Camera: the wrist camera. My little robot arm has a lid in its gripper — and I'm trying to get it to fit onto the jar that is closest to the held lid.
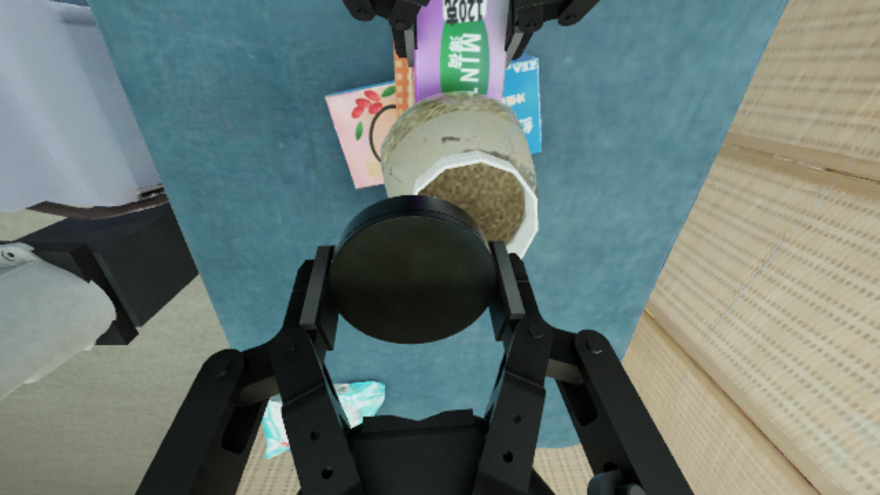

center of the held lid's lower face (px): (413, 263)
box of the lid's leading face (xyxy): [336, 194, 488, 317]
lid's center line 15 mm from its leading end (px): (414, 286)
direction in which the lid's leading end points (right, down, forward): [-0.09, -0.55, 0.83]
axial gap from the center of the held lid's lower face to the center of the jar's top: 7.1 mm
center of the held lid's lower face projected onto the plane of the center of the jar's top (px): (414, 255)
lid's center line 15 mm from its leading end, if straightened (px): (412, 284)
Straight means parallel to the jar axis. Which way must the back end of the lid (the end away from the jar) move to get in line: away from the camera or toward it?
Toward it
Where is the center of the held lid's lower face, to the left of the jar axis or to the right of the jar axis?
left
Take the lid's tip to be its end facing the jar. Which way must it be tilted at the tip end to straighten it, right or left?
right
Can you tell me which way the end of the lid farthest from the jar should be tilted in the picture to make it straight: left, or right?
Left
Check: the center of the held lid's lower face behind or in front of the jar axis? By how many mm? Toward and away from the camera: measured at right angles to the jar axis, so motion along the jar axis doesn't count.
behind, 11.5 mm
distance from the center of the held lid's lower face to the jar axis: 29.2 mm
